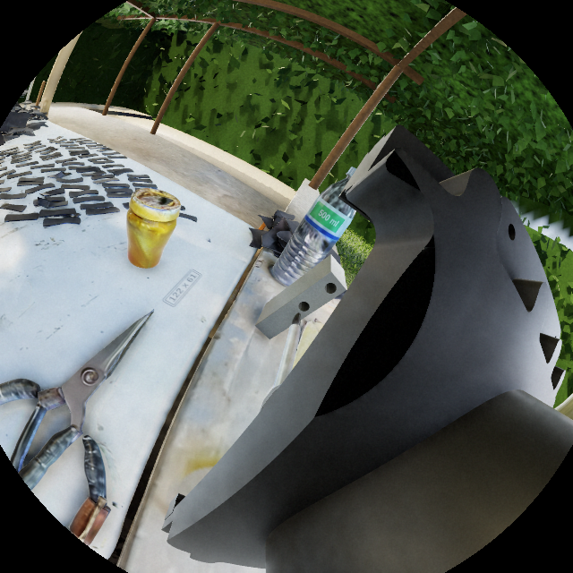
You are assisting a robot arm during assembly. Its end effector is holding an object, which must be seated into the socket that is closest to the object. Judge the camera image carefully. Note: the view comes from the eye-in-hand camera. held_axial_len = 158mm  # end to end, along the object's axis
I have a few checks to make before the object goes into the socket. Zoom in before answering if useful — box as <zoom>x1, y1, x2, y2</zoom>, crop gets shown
<zoom>260, 250, 360, 350</zoom>
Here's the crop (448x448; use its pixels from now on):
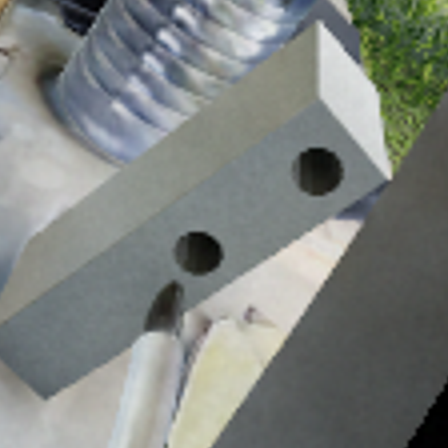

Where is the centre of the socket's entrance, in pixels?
[197, 253]

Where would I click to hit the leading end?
[174, 287]

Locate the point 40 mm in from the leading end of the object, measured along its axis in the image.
[142, 411]

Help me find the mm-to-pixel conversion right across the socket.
4.5

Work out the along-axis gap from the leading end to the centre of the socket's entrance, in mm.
15 mm

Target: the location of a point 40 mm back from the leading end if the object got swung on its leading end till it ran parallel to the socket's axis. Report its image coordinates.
[143, 413]

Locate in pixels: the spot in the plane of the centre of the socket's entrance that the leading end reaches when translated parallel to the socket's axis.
[183, 250]

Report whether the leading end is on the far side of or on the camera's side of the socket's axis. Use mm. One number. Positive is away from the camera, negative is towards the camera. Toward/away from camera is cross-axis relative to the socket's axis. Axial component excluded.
0

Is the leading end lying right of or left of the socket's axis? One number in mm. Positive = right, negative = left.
-3

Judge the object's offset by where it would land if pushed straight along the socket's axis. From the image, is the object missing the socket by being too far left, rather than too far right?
Yes
